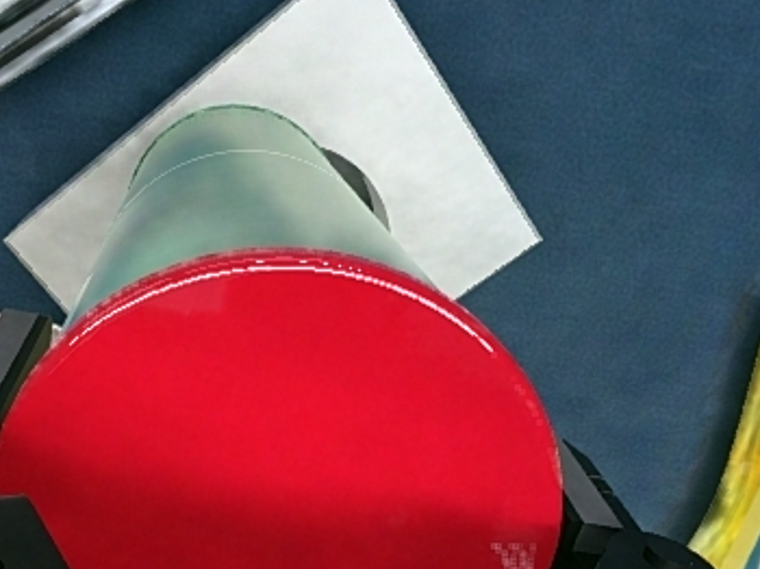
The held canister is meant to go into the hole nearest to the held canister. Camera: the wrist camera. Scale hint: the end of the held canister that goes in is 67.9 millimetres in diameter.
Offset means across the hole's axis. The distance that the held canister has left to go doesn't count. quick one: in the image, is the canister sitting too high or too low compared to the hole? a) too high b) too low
a

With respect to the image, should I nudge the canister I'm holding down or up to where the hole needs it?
down
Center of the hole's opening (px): (289, 248)
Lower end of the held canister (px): (233, 216)
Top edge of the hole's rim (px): (292, 142)
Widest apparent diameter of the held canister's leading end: 216 px
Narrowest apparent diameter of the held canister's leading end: 212 px
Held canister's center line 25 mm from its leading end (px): (235, 233)
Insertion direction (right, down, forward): [-0.01, -0.41, 0.91]
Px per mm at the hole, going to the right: 2.9
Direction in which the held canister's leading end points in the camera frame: [-0.01, -0.41, 0.91]

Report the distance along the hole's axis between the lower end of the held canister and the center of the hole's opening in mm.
Unclear from nearly end-on: roughly 0 to 30 mm. A look from the side would help.
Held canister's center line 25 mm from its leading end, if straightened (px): (235, 233)
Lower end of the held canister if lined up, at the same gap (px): (293, 259)
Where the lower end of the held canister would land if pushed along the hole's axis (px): (232, 207)
